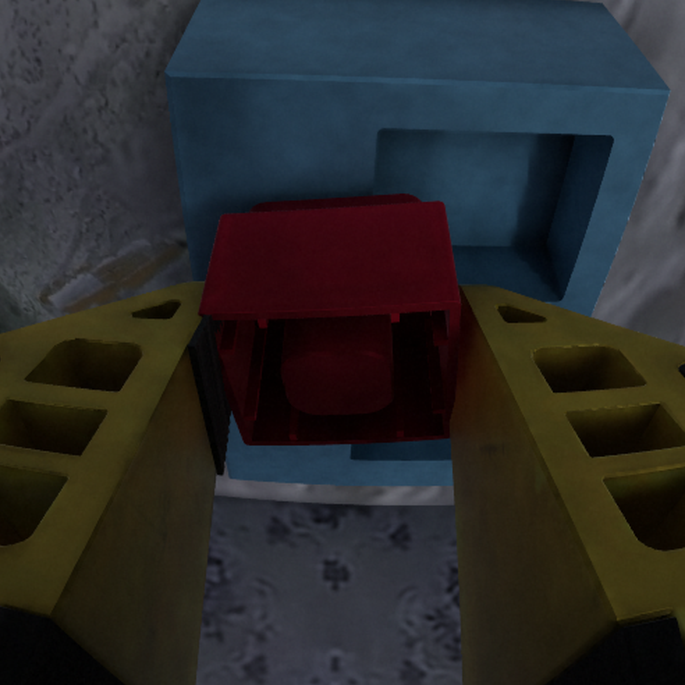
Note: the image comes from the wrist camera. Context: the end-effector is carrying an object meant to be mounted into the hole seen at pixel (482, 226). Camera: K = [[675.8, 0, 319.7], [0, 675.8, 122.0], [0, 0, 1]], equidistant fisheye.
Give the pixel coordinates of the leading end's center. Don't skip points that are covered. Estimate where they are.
(341, 260)
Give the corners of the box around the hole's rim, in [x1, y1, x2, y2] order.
[364, 127, 615, 301]
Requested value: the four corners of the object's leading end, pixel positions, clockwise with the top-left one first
(244, 201), (423, 190), (425, 310), (271, 318)
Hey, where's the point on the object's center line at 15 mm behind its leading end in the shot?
(339, 333)
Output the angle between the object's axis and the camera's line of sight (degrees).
44
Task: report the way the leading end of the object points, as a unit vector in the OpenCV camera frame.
[0.04, -0.54, 0.84]
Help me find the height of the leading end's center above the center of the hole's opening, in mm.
1.5
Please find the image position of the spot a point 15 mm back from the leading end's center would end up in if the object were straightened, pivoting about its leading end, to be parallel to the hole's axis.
(339, 333)
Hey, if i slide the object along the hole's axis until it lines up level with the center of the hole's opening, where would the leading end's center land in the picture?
(341, 254)
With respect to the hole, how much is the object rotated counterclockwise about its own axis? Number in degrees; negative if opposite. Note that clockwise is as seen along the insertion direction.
7
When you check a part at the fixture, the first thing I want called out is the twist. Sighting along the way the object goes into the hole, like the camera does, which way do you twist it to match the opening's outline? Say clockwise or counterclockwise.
clockwise
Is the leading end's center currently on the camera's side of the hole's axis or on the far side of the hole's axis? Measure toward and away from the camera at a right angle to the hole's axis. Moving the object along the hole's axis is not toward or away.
Far side
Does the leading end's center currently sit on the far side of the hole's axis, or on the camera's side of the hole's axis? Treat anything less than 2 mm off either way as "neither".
Far side
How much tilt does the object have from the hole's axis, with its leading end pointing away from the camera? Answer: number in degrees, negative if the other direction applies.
0
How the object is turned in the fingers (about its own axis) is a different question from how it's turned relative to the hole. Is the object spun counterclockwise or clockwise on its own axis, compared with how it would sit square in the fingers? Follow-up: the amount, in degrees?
6° counterclockwise
